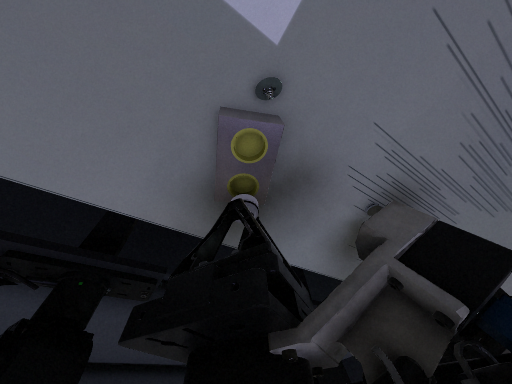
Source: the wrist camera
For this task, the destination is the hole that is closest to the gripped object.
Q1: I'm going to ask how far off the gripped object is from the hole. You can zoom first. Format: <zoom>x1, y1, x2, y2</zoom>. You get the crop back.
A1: <zoom>190, 130, 290, 230</zoom>
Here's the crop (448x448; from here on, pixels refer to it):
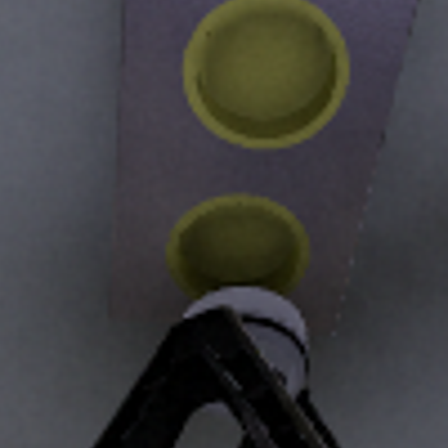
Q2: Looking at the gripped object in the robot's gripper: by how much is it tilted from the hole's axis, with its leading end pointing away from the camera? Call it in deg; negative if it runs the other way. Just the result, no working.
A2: -1
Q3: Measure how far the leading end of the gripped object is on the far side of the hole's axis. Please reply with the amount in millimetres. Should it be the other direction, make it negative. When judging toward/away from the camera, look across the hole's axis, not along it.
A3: 6
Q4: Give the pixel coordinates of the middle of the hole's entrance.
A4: (238, 256)
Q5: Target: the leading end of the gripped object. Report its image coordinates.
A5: (242, 335)
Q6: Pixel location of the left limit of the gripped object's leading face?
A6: (178, 337)
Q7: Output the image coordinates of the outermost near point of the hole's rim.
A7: (235, 203)
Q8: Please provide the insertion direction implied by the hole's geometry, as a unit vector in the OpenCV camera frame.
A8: [-0.09, -0.60, 0.80]
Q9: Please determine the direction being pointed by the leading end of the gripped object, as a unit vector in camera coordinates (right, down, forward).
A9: [-0.06, -0.61, 0.79]
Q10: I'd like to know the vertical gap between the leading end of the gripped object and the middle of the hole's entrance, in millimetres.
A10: 20 mm
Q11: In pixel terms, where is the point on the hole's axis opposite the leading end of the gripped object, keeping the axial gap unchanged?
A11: (241, 312)
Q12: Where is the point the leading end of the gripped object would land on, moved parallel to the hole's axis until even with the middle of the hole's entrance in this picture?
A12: (239, 278)
